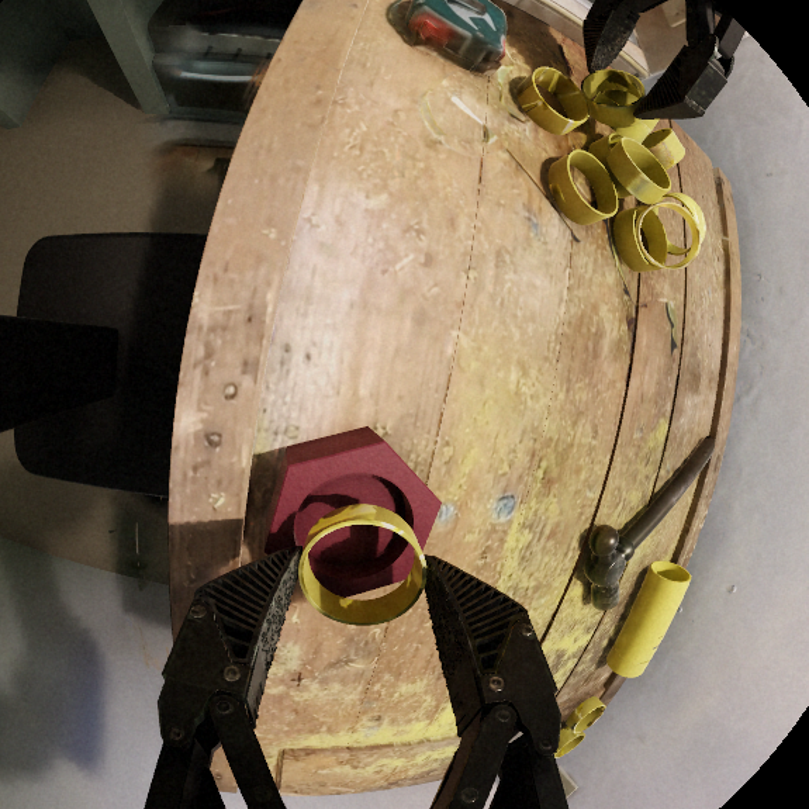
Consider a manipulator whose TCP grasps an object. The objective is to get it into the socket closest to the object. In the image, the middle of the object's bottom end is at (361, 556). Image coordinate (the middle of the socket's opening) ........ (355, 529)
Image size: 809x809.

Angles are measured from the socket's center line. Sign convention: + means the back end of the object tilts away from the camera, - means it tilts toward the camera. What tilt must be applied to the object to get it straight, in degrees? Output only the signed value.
+9

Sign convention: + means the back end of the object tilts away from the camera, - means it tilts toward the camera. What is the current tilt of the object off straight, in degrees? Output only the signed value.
-9

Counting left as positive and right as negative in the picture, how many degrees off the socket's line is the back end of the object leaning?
8°

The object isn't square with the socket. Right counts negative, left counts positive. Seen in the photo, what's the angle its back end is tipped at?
8°

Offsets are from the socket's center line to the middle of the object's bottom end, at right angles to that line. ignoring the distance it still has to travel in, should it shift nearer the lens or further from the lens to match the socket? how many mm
nearer the lens, 8.5 mm
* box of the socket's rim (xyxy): [293, 472, 413, 579]
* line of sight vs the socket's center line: 29°
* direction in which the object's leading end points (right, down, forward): [-0.02, -0.05, 1.00]
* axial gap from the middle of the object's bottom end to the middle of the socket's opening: 10.1 mm
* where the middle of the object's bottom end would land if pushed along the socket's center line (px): (357, 545)
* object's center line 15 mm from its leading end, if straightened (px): (368, 573)
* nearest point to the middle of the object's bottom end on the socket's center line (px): (359, 539)
